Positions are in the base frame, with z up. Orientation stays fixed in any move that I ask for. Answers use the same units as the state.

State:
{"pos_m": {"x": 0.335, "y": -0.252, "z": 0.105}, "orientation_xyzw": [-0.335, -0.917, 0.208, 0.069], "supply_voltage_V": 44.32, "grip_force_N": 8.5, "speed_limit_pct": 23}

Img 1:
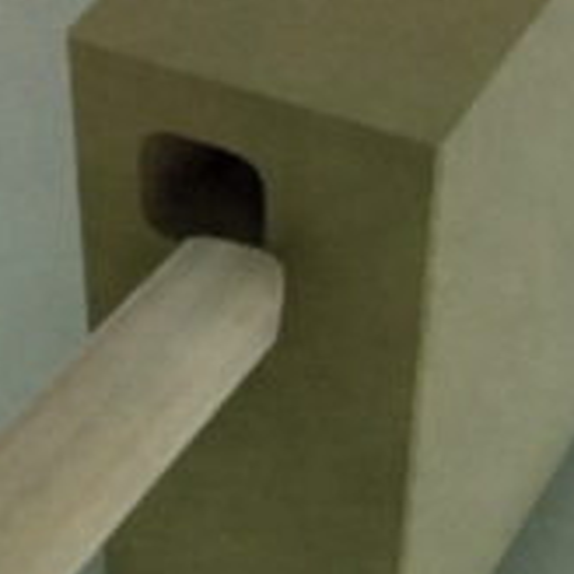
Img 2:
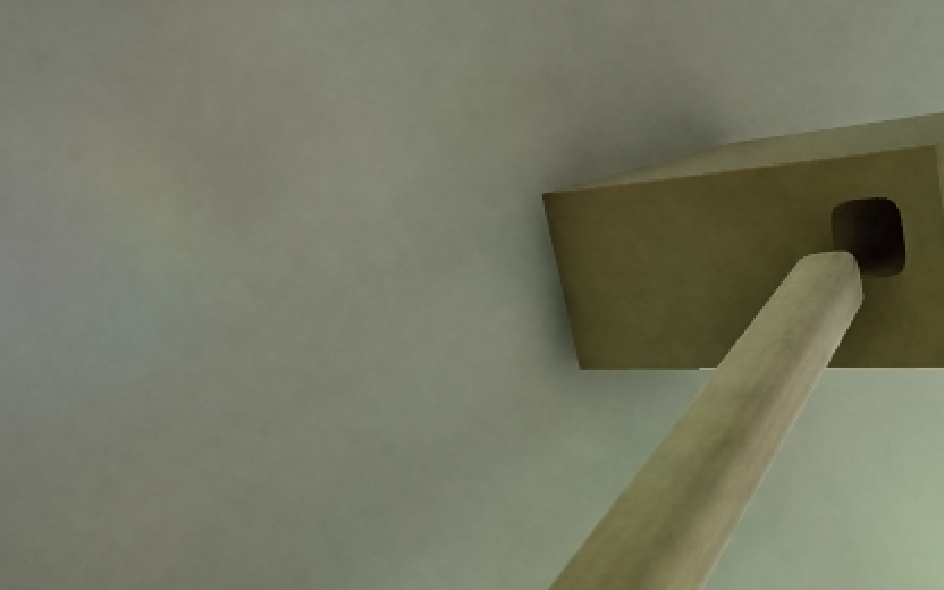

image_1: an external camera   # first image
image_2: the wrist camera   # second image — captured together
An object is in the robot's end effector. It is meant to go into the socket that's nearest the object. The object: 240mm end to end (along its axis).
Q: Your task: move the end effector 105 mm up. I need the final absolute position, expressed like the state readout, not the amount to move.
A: {"x": 0.335, "y": -0.252, "z": 0.210}
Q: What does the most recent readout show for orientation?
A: [-0.335, -0.917, 0.208, 0.069]
